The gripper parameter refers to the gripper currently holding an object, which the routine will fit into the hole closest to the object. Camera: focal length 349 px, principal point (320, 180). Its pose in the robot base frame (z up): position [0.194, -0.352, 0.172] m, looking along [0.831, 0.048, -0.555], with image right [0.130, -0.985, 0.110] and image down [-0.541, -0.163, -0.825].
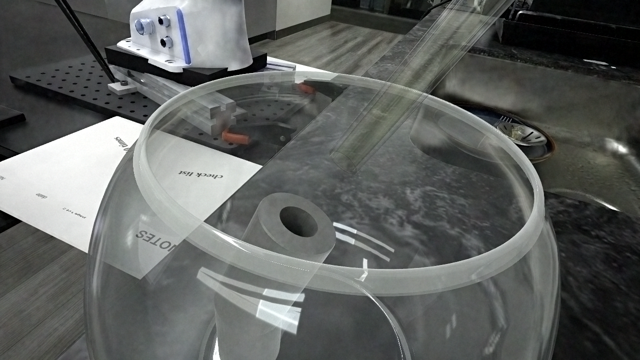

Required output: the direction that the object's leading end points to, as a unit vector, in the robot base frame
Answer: [-0.03, 0.47, -0.88]

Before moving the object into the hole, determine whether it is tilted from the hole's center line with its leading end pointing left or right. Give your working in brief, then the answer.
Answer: Leading end at (343, 161)
30 mm back along its center line: (417, 75)
If it were straight, that would be at (403, 66)
The difference has a component of 16.7 px right
At about 4.13 px/mm, that's 16.7 / 4.13 = 4.0 mm
Its rear end leans asin(4.0 / 30) = 8° that way, so its leading end points left
=> Left

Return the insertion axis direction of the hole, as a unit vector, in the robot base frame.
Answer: [-0.06, 0.35, -0.94]

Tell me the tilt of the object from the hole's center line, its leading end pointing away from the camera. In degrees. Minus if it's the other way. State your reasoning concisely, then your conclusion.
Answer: If it were straight, the object would be seen about 66° from end-on
It's seen about 66° from end-on
Its rear end leans 66 - 66 = 0°
=> 0

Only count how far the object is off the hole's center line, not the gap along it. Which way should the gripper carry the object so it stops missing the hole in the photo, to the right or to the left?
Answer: It should carry it to the left.

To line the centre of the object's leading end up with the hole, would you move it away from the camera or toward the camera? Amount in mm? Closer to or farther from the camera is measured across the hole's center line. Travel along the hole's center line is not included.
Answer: Toward, 9.3 mm

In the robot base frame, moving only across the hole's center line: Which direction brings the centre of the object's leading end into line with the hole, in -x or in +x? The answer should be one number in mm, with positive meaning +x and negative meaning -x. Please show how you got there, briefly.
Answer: Move right ≈ -1.8 mm, along [-0.19, -0.92, -0.33]
Move away from the camera ≈ -9.3 mm, along [0.98, -0.16, -0.13]
x: -1.8 × -0.19 + -9.3 × 0.98 = -8.8 mm
=> -8.8

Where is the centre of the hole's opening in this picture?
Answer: (299, 221)

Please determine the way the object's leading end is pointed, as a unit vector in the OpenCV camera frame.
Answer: [-0.56, 0.67, 0.49]

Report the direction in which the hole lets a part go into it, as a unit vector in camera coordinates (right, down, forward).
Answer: [-0.45, 0.75, 0.48]

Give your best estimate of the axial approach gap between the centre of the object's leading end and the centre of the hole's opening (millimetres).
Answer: 19.0 mm

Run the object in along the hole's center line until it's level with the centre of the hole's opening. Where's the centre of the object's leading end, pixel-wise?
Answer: (313, 209)
